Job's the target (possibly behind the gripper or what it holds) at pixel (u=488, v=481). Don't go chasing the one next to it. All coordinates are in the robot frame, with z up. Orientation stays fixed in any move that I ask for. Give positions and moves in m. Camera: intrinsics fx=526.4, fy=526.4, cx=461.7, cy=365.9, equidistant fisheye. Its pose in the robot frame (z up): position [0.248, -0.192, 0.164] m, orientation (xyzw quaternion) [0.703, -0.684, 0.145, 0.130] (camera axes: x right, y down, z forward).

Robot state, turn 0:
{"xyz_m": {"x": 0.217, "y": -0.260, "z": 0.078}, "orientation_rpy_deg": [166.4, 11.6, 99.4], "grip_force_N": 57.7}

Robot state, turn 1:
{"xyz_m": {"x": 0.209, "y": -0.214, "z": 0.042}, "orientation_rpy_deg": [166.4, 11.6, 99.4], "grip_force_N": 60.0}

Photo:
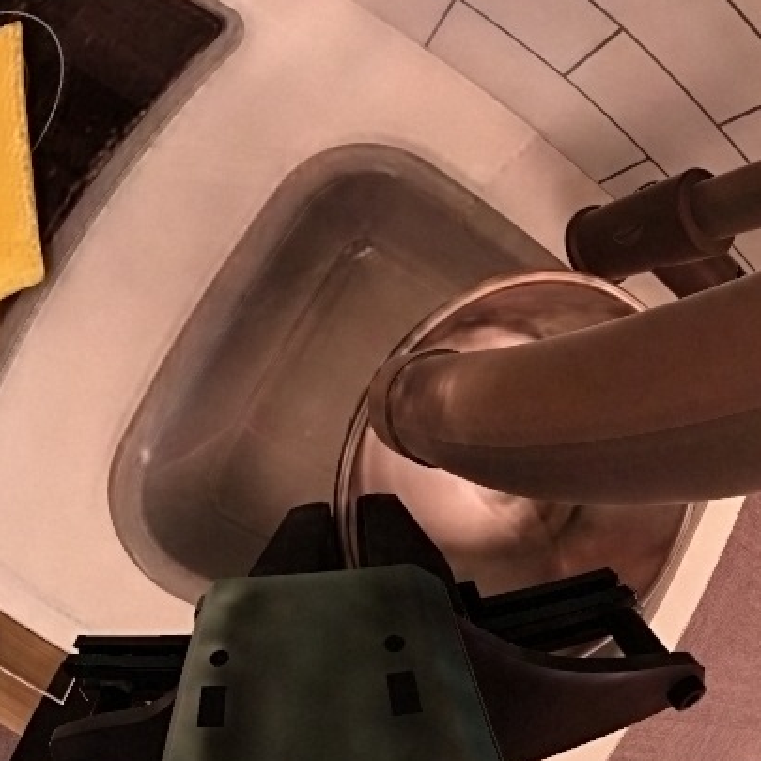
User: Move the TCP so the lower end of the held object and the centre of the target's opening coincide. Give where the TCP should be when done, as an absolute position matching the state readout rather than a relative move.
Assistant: {"x": 0.197, "y": -0.225, "z": 0.030}
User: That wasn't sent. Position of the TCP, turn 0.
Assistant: {"x": 0.217, "y": -0.260, "z": 0.078}
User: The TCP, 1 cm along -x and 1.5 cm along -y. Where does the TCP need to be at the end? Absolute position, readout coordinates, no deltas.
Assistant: {"x": 0.199, "y": -0.229, "z": 0.042}
